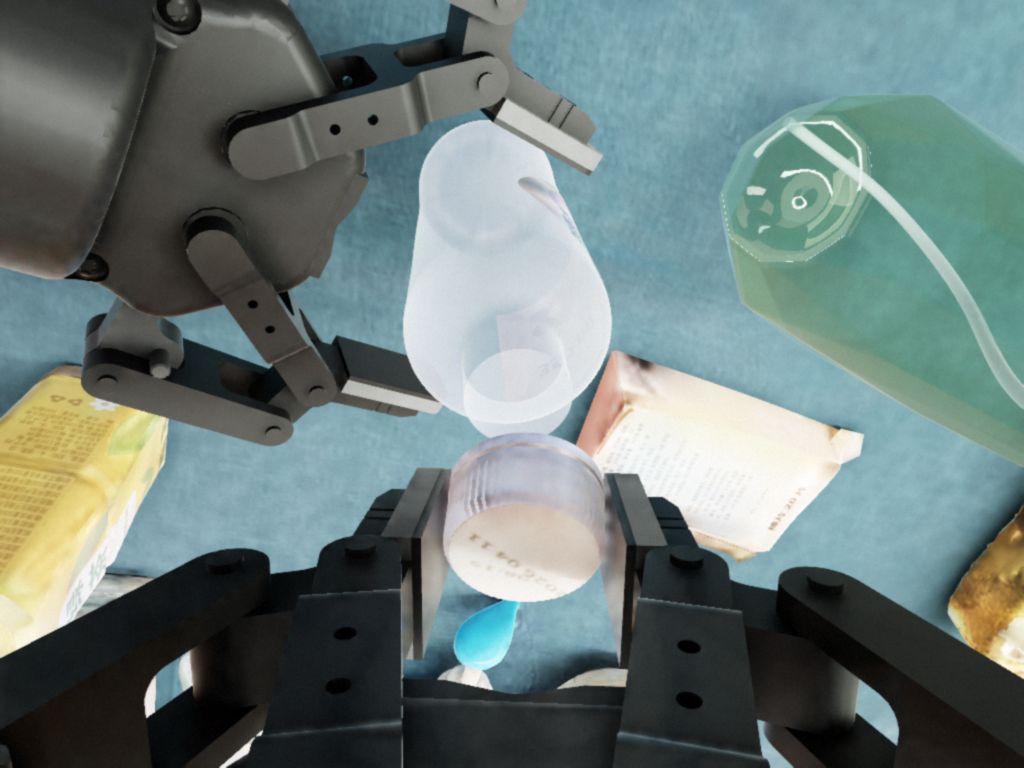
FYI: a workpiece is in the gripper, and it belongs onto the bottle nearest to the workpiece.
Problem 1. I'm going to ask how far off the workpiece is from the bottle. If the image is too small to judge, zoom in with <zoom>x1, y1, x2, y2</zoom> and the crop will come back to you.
<zoom>370, 290, 730, 650</zoom>
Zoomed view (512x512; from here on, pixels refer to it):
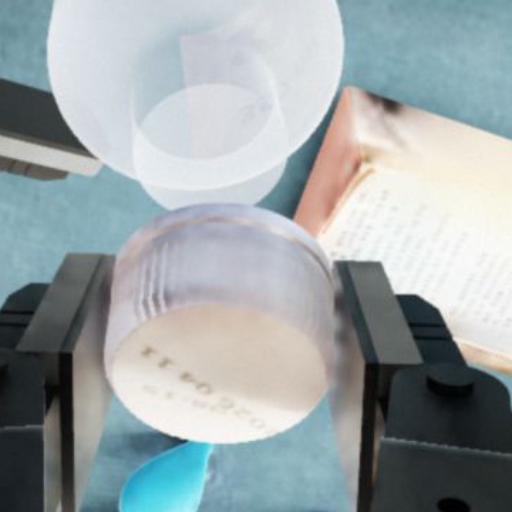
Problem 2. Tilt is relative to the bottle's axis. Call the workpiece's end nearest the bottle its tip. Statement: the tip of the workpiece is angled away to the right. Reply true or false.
true
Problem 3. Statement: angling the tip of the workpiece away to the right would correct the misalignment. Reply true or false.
false
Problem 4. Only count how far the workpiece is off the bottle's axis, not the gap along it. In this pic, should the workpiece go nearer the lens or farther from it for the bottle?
Nearer
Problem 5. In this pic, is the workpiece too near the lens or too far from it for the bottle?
Too far
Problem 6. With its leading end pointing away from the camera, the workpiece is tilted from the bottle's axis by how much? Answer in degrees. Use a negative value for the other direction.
-7
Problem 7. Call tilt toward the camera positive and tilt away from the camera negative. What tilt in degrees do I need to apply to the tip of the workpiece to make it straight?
-7°
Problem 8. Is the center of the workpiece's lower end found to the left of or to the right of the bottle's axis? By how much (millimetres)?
left, 2 mm
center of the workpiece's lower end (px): (222, 283)
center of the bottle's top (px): (211, 153)
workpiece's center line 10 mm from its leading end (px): (220, 335)
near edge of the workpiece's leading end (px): (205, 202)
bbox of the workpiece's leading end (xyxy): [113, 202, 332, 355]
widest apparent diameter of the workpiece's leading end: 219 px
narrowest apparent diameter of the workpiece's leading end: 153 px
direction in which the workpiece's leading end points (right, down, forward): [0.04, -0.61, 0.79]
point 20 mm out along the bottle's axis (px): (224, 223)
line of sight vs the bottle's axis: 31 degrees
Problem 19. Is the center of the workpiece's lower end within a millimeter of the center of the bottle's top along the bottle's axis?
no
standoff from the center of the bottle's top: 19 mm
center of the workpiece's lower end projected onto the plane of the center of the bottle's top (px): (210, 214)
